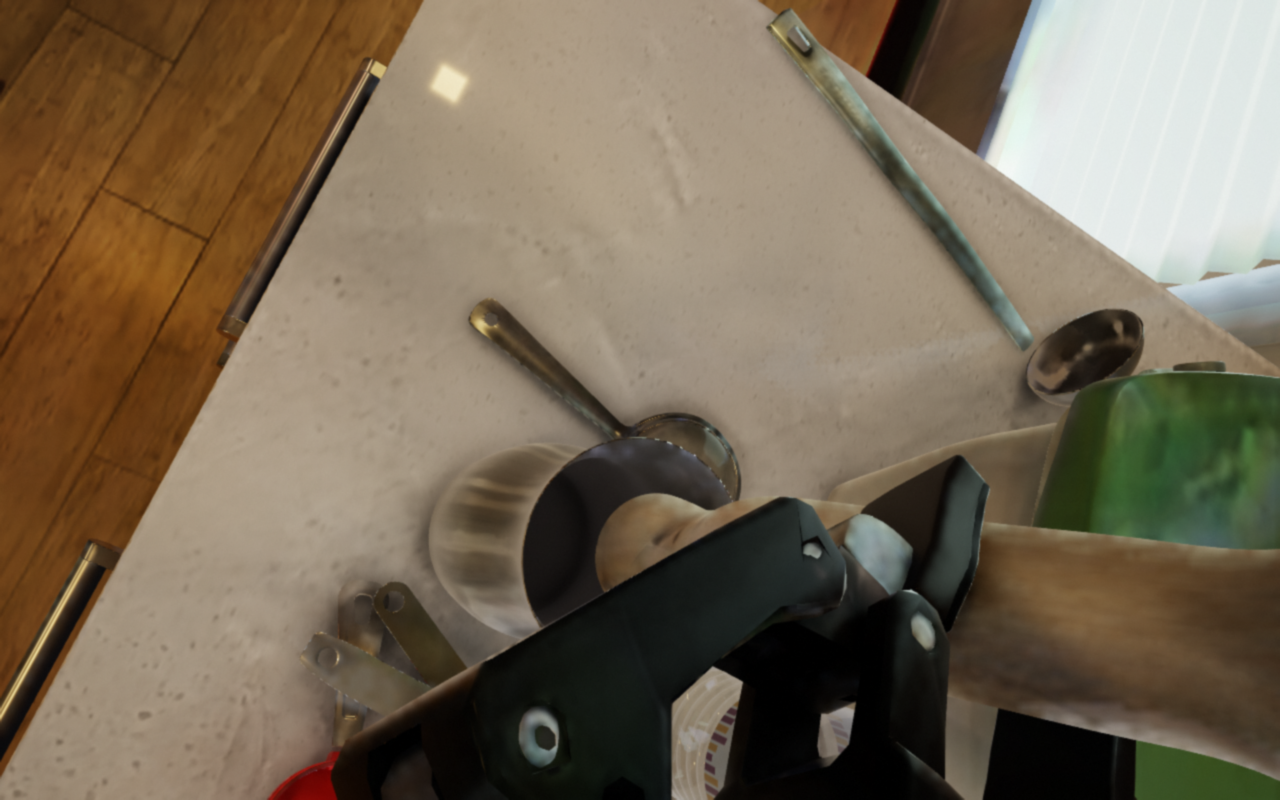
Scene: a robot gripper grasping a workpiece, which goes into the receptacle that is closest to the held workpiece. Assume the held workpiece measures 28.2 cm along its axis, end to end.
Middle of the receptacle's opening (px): (638, 556)
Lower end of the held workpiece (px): (654, 556)
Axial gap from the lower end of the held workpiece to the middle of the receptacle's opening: 2.9 mm
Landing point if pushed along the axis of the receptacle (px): (651, 556)

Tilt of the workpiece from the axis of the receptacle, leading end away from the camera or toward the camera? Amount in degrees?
6° away

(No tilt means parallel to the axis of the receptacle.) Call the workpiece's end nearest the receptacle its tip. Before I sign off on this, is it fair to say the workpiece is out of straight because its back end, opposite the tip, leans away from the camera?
No

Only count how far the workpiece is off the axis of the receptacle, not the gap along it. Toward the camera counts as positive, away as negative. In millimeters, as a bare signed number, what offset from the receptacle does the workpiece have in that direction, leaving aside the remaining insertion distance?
-4.9

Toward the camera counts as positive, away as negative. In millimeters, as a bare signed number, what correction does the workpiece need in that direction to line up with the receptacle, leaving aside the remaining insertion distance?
4.9
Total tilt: 6°
